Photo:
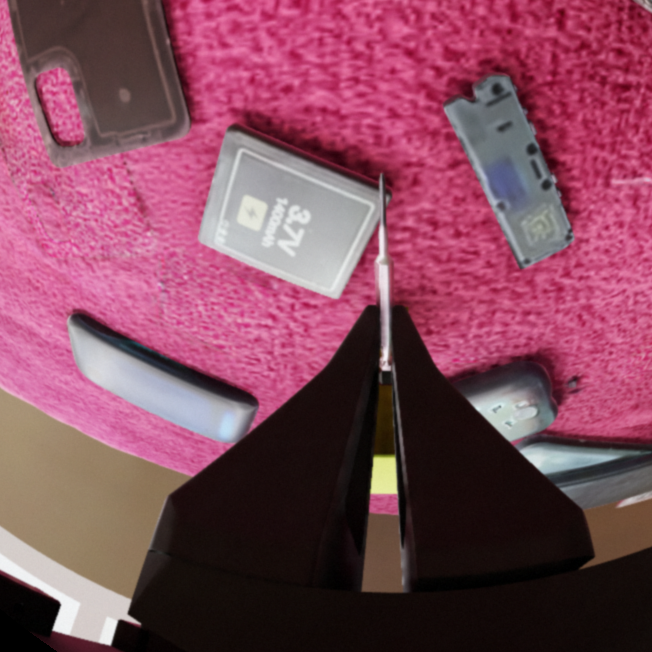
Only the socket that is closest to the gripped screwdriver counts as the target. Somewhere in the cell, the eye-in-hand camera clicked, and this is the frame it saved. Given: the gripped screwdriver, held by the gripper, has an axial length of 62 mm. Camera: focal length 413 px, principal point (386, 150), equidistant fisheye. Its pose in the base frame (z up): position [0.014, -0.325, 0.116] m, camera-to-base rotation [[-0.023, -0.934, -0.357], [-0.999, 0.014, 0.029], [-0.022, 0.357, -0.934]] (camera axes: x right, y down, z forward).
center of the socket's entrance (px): (386, 377)
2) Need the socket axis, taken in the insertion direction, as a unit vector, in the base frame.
[-1.00, 0.00, 0.00]
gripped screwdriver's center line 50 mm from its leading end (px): (382, 222)
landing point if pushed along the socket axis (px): (387, 383)
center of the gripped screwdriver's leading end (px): (386, 366)
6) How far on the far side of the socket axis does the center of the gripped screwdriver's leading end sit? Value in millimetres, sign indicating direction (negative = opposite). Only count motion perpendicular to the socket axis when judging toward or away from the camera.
-2.6
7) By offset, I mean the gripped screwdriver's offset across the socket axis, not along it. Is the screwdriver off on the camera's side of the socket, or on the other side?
the camera's side
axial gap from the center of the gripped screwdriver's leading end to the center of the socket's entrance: 8.6 mm
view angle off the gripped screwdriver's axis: 38.8°
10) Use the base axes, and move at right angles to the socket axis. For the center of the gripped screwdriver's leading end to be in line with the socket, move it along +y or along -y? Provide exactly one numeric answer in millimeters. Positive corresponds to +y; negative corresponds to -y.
0.4
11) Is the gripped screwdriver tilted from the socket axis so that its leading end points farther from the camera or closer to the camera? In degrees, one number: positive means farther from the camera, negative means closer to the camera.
0.4
